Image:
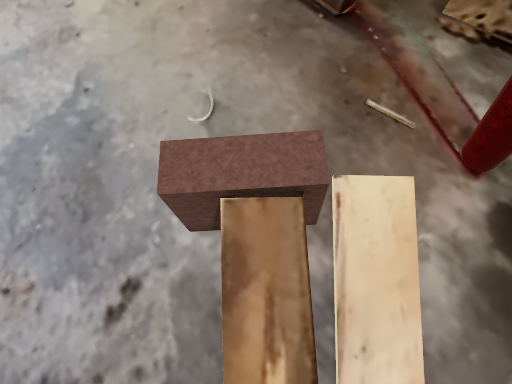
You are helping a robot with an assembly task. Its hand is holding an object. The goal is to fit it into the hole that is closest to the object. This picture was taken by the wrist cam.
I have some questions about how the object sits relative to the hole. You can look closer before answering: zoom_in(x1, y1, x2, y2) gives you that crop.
zoom_in(80, 114, 350, 384)
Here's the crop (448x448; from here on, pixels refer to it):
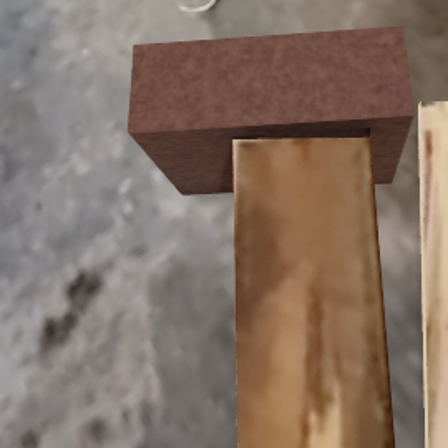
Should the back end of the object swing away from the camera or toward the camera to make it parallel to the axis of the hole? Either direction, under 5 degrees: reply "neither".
neither
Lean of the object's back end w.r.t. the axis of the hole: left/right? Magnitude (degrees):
0 degrees
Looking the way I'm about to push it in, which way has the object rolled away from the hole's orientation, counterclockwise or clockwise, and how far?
Clockwise, 3°.
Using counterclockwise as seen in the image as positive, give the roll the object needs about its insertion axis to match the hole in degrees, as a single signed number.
3
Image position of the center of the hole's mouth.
(301,136)
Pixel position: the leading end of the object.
(301,140)
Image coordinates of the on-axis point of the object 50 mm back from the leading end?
(308,297)
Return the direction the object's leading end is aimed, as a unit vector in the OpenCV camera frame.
[-0.04, -0.92, 0.38]
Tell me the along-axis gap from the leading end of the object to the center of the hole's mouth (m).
0.002 m
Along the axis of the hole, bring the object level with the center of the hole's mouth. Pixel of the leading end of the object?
(301,134)
